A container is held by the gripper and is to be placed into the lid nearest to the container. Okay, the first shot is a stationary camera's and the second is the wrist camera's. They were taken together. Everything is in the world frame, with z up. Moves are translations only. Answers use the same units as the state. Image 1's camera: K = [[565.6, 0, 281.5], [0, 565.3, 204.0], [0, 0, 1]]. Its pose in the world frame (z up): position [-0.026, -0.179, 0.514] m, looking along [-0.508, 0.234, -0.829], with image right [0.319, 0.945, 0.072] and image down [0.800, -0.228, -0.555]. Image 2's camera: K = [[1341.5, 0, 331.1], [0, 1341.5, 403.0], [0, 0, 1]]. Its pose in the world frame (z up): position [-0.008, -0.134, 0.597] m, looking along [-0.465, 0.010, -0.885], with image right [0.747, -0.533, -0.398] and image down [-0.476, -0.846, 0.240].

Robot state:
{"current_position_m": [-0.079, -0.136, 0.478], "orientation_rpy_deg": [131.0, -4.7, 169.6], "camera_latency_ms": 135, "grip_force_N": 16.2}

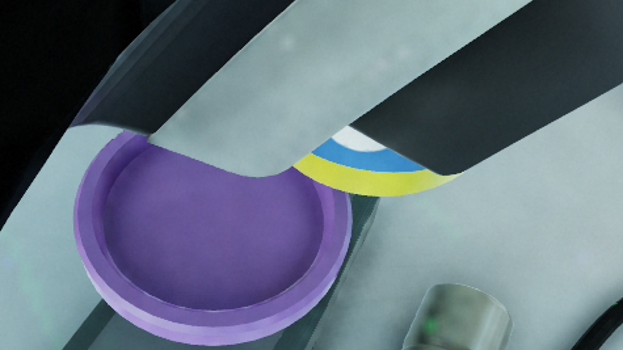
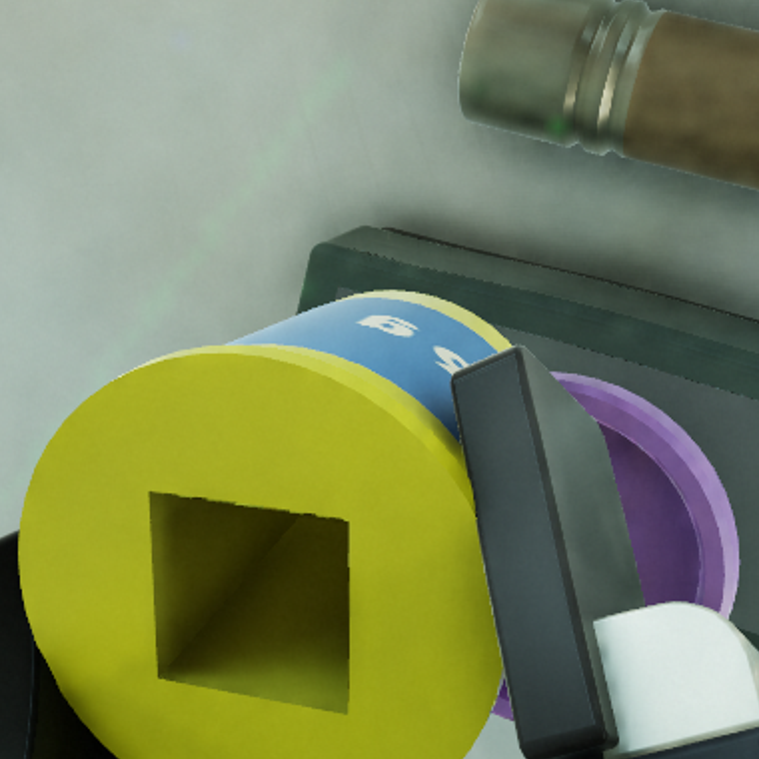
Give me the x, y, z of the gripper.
[-0.079, -0.136, 0.478]
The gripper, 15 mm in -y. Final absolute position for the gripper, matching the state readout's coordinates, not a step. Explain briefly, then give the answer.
Now at [-0.079, -0.136, 0.478]
Move by [0.000, -0.015, 0.000]
x: -0.079 + 0.000 = -0.079
y: -0.136 - 0.015 = -0.151
z: 0.478 + 0.000 = 0.478
=> [-0.079, -0.151, 0.478]
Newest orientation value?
[131.0, -4.7, 169.6]
